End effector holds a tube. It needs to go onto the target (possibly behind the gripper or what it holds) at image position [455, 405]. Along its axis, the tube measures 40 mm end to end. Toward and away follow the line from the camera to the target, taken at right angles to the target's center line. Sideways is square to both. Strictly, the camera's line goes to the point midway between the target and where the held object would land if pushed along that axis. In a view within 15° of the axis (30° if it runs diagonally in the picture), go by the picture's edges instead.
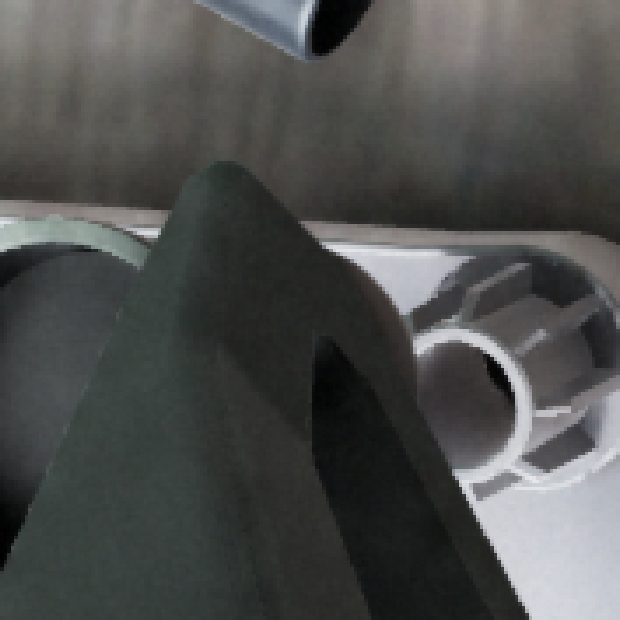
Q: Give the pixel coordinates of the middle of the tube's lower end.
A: (293, 384)
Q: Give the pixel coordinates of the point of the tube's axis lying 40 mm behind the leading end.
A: (48, 441)
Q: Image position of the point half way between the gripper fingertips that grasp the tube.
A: (116, 333)
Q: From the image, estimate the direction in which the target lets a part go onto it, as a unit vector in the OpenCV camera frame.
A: [0.38, 0.09, 0.92]
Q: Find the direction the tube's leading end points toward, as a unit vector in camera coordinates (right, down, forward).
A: [0.38, 0.18, 0.91]
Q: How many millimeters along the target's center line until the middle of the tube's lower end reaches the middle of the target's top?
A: 30 mm
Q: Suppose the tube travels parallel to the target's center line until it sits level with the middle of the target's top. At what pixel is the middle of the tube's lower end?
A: (415, 326)
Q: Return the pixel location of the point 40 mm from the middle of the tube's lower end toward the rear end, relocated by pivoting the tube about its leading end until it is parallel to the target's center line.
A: (50, 499)
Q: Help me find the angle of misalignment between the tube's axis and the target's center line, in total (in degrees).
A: 5°
